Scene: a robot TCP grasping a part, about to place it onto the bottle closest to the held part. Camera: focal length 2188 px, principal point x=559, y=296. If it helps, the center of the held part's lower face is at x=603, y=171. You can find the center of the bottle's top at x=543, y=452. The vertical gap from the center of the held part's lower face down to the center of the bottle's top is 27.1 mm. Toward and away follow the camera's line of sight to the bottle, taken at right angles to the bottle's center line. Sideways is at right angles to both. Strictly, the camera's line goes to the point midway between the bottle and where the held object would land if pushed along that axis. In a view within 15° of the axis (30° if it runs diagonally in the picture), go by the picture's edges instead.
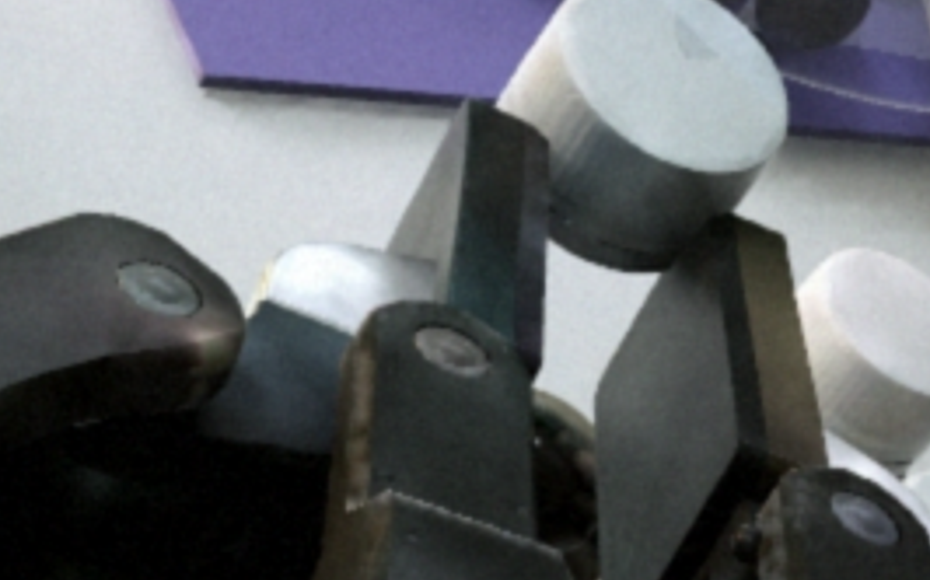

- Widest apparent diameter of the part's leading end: 253 px
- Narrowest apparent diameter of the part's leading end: 171 px
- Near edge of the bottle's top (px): x=509, y=501
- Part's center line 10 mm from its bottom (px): x=656, y=97
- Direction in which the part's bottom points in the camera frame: [-0.42, 0.56, 0.72]
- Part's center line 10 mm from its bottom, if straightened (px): x=662, y=88
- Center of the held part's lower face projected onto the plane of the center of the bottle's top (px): x=460, y=371

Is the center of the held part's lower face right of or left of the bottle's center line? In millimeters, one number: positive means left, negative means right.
10.5

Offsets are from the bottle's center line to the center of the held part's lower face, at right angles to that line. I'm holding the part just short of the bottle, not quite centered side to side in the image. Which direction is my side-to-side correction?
Rightward.

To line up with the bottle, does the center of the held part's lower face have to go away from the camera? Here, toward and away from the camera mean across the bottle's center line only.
No

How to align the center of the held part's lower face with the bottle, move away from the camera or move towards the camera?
Towards

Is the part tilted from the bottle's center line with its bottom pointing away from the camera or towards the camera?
Away

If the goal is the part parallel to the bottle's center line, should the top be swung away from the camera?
Yes
